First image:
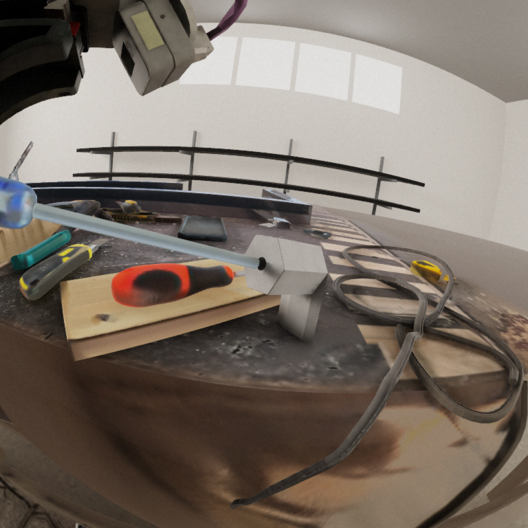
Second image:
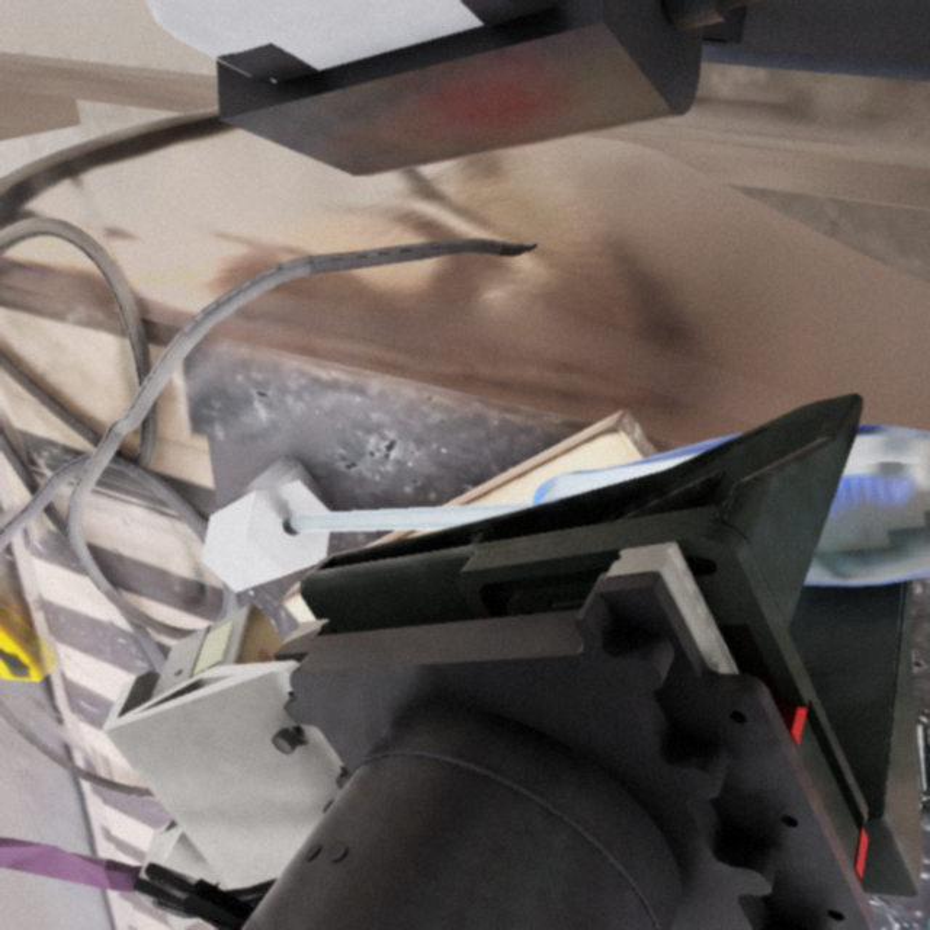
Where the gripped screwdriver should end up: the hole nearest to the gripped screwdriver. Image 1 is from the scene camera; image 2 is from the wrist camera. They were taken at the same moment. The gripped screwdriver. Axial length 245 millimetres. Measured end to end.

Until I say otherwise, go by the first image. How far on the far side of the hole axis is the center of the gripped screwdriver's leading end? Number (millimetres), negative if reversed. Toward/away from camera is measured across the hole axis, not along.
-0.1

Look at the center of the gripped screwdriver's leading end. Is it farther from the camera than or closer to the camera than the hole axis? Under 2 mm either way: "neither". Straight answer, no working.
neither

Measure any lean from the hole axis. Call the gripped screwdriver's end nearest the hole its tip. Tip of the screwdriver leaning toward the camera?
Yes

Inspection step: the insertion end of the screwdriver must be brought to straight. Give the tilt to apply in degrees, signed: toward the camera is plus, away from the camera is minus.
-9.1°

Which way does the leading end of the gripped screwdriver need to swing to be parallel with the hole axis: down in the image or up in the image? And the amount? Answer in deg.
7.4° up
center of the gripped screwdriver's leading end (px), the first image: (257, 263)
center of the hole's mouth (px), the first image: (261, 263)
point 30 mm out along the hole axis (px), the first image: (221, 260)
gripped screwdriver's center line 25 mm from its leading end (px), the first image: (221, 254)
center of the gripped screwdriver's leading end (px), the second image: (296, 522)
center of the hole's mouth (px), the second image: (292, 525)
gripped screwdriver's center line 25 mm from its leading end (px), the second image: (331, 521)
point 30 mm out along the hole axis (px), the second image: (330, 508)
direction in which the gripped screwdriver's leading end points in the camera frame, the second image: [-0.68, 0.07, 0.73]
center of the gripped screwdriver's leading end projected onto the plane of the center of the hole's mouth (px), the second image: (292, 524)
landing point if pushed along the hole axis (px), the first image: (261, 264)
